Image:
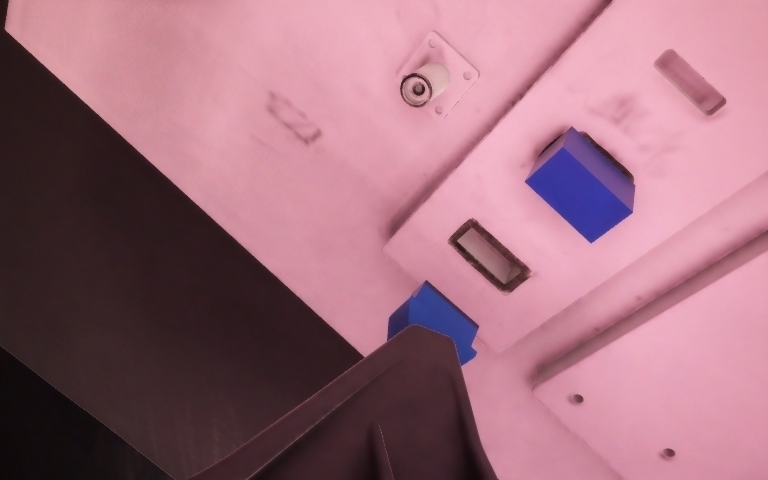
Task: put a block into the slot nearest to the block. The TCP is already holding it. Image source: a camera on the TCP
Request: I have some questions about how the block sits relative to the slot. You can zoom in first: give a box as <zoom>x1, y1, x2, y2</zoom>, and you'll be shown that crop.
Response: <zoom>370, 190, 560, 380</zoom>
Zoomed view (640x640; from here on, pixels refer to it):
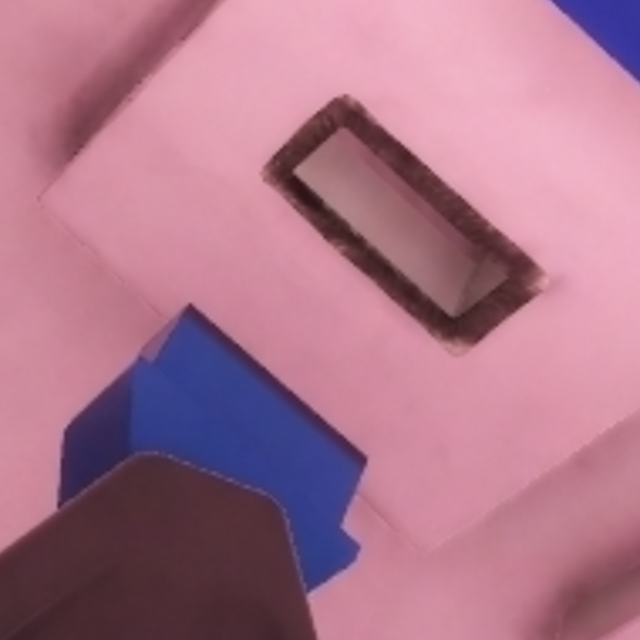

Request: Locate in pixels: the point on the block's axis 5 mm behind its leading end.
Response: (235, 439)

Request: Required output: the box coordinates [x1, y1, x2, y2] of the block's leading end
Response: [142, 302, 369, 499]

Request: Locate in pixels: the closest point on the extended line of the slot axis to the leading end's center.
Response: (326, 365)

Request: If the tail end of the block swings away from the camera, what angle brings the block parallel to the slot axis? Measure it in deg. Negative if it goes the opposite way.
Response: 0

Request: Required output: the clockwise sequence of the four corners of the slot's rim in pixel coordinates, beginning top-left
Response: (288, 174), (342, 123), (512, 279), (452, 325)

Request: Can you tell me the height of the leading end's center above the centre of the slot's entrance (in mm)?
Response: 22

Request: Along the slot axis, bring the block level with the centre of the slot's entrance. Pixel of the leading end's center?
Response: (333, 262)

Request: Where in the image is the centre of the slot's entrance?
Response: (398, 226)

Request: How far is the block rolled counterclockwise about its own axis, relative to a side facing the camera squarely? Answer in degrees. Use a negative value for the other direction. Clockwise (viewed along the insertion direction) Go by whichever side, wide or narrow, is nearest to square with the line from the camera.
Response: -17

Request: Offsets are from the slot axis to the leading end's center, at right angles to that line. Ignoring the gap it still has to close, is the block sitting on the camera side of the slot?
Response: No

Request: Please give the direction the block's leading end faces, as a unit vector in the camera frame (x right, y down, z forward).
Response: [0.38, -0.47, 0.80]

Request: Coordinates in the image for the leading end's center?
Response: (254, 402)
